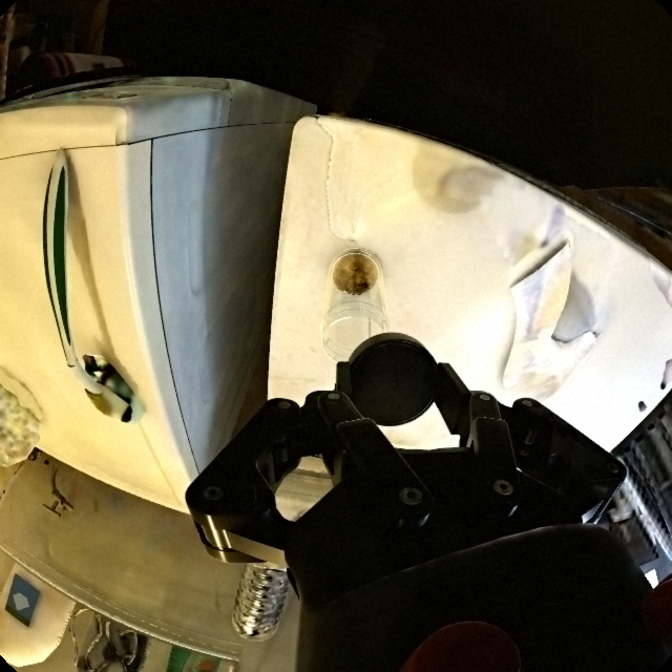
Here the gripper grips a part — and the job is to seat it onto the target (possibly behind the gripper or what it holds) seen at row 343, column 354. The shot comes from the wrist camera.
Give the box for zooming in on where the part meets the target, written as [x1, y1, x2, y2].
[260, 200, 510, 450]
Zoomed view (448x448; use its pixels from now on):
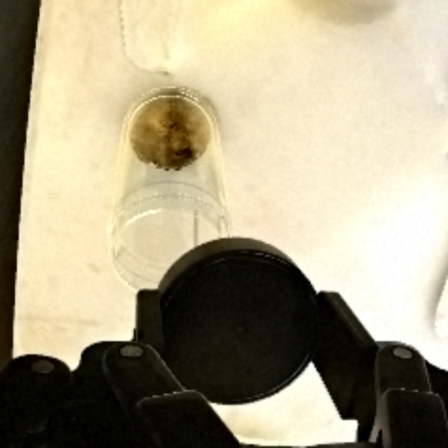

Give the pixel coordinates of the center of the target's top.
(169, 257)

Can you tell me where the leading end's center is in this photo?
(232, 314)

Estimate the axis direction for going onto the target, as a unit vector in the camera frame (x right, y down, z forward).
[0.07, -0.62, 0.78]

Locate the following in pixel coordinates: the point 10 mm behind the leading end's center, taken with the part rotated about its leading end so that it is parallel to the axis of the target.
(234, 338)

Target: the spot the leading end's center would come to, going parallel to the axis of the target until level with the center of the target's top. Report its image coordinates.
(227, 249)

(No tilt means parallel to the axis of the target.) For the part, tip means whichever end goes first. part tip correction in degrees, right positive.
5

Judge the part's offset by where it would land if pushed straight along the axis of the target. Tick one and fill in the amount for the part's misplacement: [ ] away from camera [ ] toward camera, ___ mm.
Toward camera, 3.4 mm

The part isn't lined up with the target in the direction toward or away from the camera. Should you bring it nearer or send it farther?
Farther

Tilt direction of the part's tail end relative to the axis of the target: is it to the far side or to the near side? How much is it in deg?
Near side, 22 deg
